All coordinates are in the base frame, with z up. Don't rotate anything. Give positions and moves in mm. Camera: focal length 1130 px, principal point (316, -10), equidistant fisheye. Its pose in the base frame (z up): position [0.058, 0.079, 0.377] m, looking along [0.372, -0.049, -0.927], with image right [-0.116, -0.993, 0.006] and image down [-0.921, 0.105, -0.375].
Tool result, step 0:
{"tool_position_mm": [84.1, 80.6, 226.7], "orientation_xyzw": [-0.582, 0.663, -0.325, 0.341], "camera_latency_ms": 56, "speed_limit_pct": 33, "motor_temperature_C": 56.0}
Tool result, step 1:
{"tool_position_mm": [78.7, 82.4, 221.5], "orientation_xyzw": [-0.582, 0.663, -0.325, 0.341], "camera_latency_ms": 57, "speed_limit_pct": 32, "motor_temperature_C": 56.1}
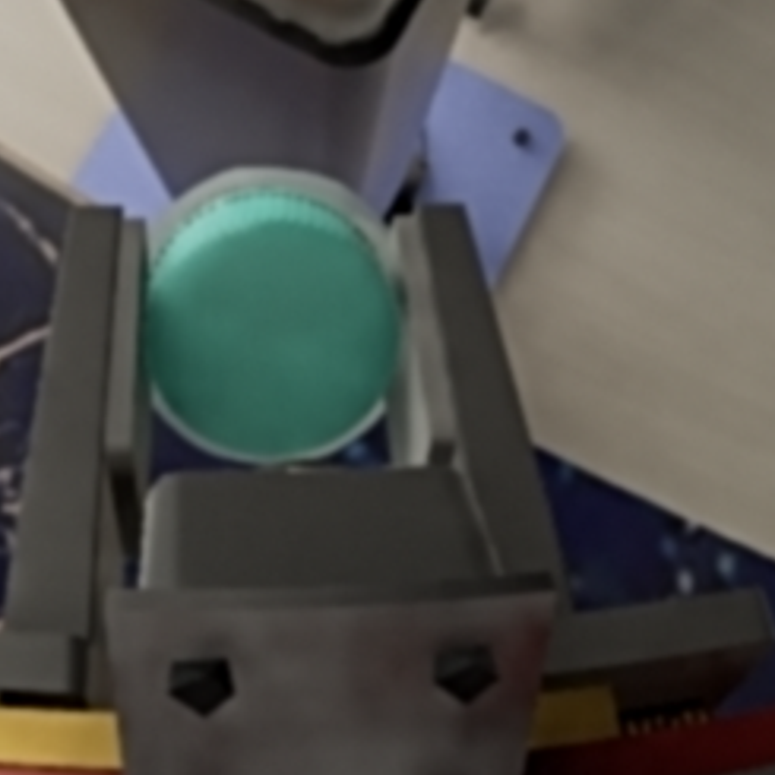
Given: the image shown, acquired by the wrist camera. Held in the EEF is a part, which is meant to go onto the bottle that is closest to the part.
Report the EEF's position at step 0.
[84.1, 80.6, 226.7]
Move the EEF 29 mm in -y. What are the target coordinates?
[78.7, 53.4, 221.5]
